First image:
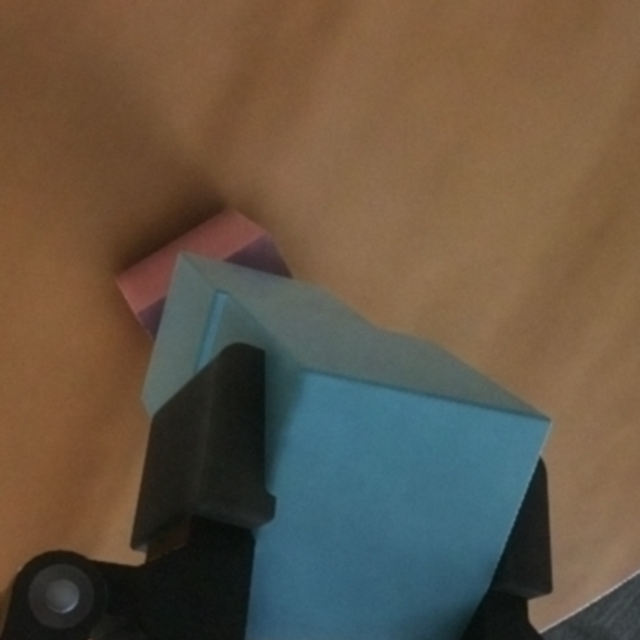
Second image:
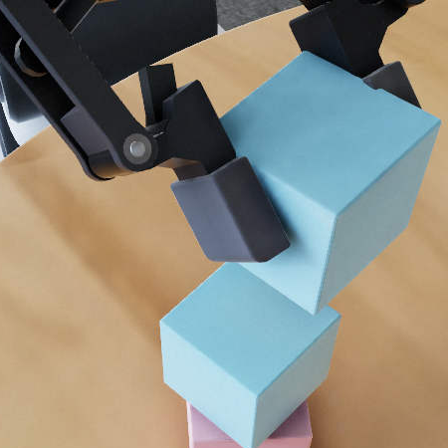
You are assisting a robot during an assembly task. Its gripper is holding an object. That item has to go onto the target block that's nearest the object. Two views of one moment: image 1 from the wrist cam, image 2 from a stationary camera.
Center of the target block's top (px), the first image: (278, 394)
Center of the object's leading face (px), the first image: (303, 422)
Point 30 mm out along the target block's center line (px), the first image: (341, 469)
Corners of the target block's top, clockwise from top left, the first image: (215, 288), (382, 328), (331, 484), (168, 463)
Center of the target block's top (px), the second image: (249, 317)
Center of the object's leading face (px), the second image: (301, 232)
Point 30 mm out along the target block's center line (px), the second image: (256, 237)
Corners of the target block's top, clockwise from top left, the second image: (157, 320), (242, 245), (343, 313), (257, 398)
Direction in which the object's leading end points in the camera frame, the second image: [0.11, 0.58, 0.81]
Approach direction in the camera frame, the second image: [0.13, 0.58, 0.81]
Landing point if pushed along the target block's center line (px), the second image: (289, 311)
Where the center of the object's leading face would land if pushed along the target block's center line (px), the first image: (245, 354)
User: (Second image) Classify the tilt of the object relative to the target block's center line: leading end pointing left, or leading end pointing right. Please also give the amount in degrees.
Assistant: Left, 1°
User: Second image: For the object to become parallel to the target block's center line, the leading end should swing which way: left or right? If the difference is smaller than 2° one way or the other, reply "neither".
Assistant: neither
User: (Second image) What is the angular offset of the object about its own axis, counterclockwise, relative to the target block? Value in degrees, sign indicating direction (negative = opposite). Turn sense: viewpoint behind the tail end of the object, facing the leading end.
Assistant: 0
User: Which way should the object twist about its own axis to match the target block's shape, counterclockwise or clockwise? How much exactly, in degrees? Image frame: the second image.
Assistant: 0°
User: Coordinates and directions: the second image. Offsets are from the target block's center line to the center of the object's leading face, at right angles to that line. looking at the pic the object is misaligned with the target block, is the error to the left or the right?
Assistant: to the right
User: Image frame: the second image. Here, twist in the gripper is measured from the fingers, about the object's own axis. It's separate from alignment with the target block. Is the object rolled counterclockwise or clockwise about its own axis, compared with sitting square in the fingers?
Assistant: Counterclockwise
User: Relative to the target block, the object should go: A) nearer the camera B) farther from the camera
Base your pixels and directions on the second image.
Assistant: A
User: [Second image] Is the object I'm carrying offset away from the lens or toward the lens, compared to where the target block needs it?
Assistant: It's offset away from the lens.
